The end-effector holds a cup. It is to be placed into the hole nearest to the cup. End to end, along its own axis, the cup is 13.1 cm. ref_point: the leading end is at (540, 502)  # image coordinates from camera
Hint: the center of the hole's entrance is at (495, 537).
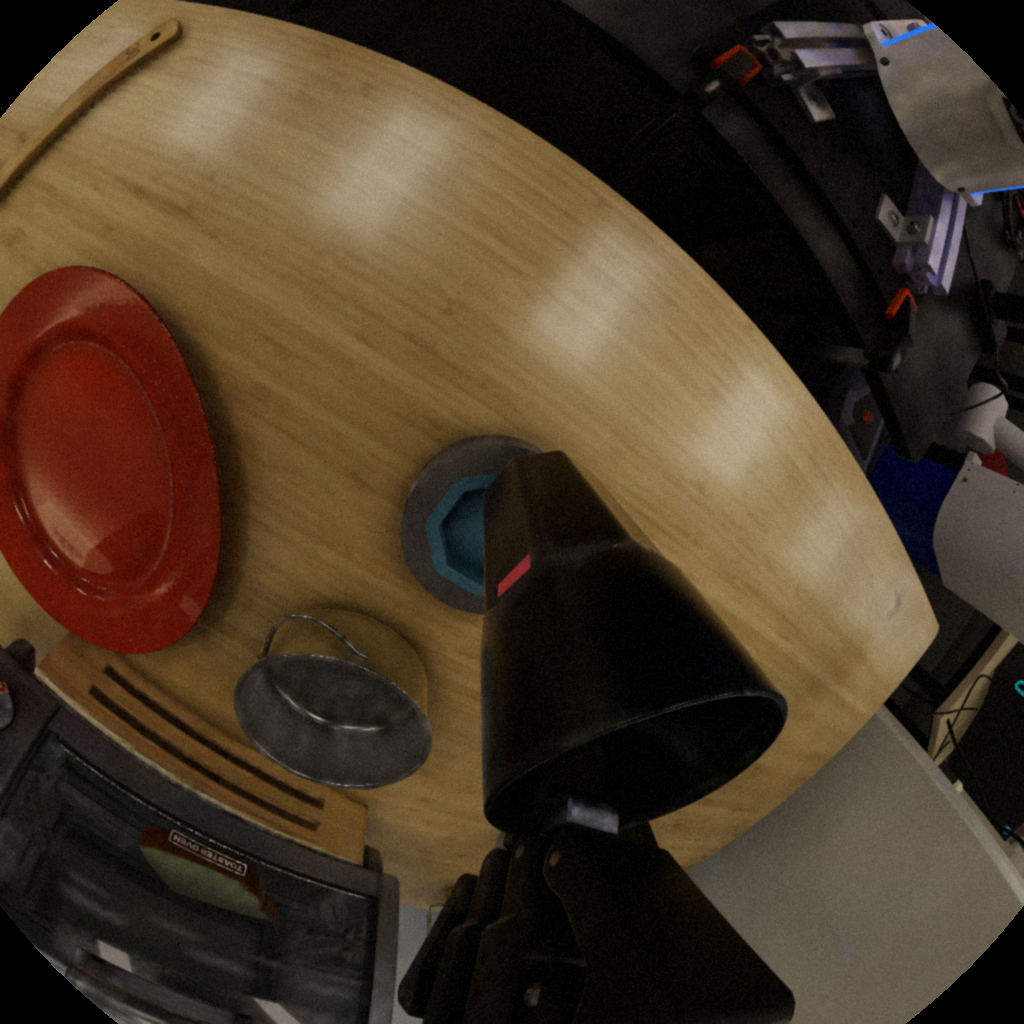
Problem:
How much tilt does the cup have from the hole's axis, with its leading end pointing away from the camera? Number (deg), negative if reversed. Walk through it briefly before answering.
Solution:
Leading end at (540, 502)
50 mm back along its center line: (568, 574)
If it were straight, that would be at (567, 552)
The difference has a component of 22.4 px farther from the camera
At about 2.43 px/mm, that's 22.4 / 2.43 = 9.2 mm
Its back end leans asin(9.2 / 50) = 11° that way, so its leading end points closer to the camera
Answer: -11
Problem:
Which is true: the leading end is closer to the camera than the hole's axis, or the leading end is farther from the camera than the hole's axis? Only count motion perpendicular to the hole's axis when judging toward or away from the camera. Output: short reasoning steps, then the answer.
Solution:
Leading end at (540, 502), hole at (495, 537)
Gap along the axis ≈ 19.8 mm
Pushed straight in, it lands at (533, 488)
Its miss has a component of 33.1 px closer to the camera
Scale that way ≈ 1.86 px/mm
Offset = 33.1 / 1.86 = 17.8 mm
Answer: closer
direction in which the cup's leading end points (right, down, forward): [-0.15, -0.53, 0.84]
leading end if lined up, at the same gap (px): (499, 554)
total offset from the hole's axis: 31.5 mm
